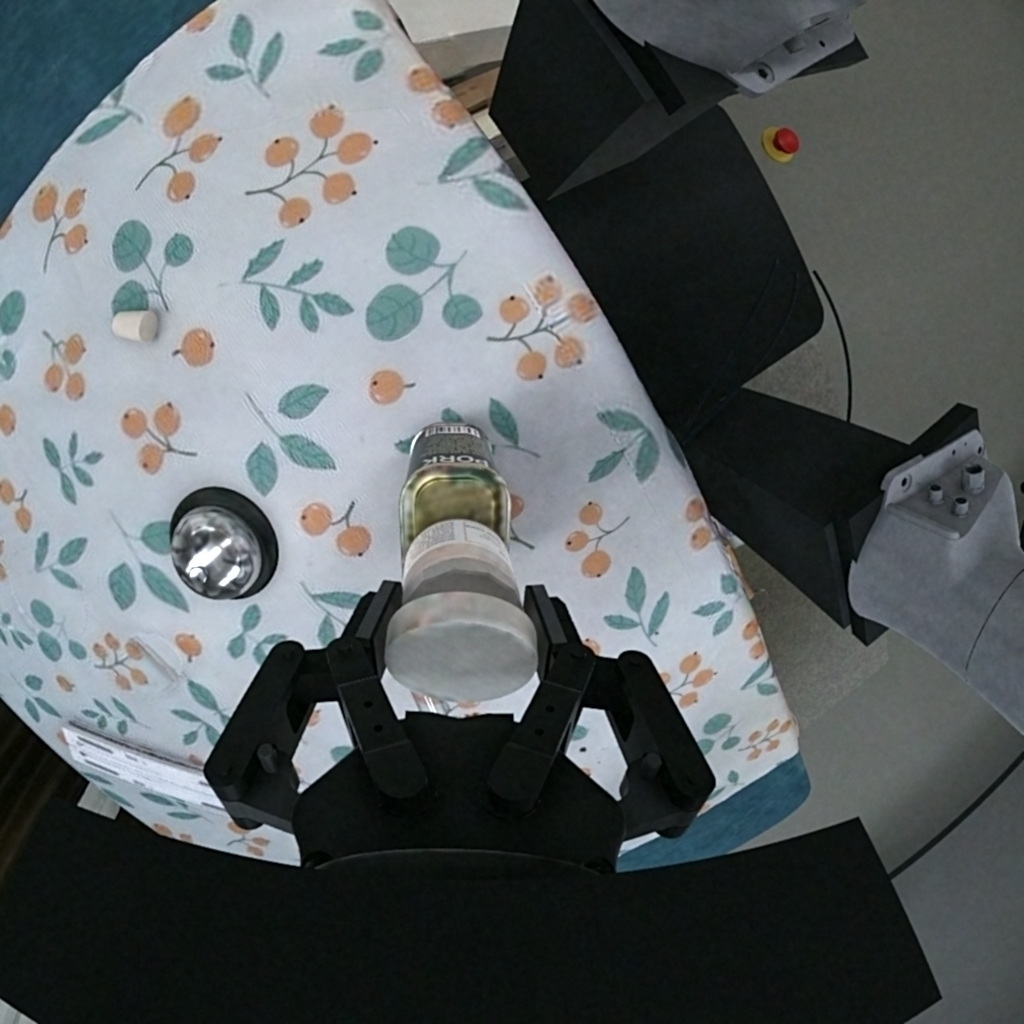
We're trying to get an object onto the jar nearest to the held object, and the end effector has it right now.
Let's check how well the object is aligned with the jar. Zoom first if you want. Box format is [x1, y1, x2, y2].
[350, 540, 570, 760]
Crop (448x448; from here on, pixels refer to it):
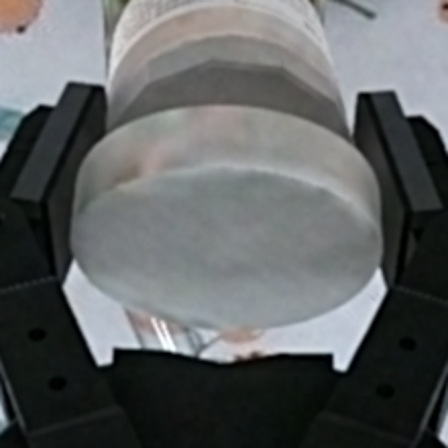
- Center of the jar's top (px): [229, 172]
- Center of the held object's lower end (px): [227, 201]
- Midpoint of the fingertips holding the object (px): [230, 128]
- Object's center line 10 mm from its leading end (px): [226, 247]
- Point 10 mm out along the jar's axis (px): [232, 203]
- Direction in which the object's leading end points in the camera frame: [-0.04, -0.65, 0.76]
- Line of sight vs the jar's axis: 34°
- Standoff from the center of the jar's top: 10 mm
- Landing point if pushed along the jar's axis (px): [225, 171]

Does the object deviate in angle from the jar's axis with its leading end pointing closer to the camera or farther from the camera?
Closer

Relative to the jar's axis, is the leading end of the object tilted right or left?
Right
